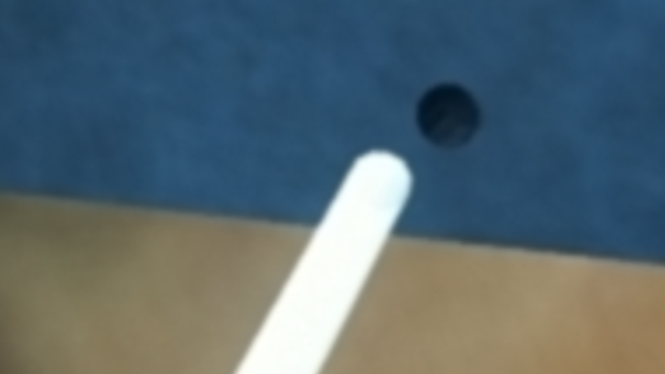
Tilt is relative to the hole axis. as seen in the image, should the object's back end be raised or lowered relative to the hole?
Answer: it should be raised.
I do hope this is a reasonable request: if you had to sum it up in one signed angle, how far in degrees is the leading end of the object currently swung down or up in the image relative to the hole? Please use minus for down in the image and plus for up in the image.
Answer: +8.6°
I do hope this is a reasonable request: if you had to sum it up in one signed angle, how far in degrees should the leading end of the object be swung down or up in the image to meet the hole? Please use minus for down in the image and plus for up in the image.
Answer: -8.6°
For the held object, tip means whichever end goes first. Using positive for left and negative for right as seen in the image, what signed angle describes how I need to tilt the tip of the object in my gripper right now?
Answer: -3.1°
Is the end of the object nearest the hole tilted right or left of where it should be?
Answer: left
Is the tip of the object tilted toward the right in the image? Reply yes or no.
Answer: no
